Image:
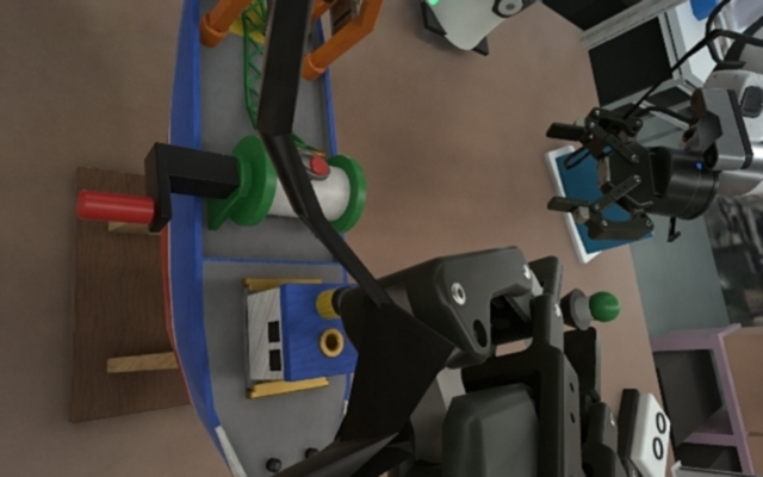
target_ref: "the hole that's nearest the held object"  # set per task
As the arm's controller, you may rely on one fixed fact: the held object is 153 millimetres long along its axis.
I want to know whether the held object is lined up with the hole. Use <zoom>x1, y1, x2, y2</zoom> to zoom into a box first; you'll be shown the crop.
<zoom>260, 300, 380, 420</zoom>
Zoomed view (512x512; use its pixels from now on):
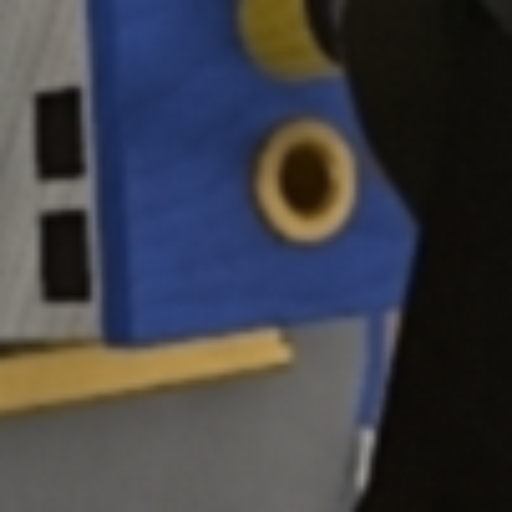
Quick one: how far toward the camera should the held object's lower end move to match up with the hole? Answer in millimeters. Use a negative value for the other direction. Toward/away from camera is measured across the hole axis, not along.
4.3
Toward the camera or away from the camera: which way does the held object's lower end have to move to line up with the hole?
toward
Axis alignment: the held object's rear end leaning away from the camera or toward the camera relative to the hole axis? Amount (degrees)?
Unclear from this view: somewhere between 12° toward and 22° away. A closer look or another angle would help.
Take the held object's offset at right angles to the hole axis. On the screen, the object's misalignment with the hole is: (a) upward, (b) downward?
(a) upward
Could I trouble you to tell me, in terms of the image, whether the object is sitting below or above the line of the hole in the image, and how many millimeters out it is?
Above, 1.9 mm
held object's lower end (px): [380, 158]
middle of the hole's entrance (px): [309, 179]
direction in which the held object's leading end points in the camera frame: [-0.67, 0.22, 0.71]
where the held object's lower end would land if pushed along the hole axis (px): [333, 163]
